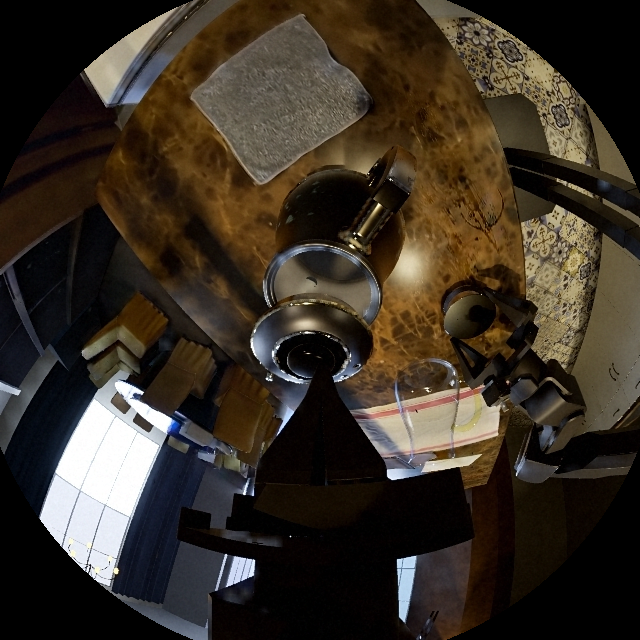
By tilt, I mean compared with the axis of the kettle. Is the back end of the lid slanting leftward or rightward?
It slants rightward.
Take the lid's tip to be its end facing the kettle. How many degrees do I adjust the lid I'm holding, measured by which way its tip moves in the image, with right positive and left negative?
9°
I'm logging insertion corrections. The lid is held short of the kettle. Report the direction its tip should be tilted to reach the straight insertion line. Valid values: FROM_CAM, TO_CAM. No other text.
TO_CAM
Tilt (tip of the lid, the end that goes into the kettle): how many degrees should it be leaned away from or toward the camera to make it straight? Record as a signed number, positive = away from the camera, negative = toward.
-2°
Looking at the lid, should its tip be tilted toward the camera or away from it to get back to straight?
toward
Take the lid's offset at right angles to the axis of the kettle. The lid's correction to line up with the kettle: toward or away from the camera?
Toward
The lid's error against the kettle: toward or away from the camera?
Away
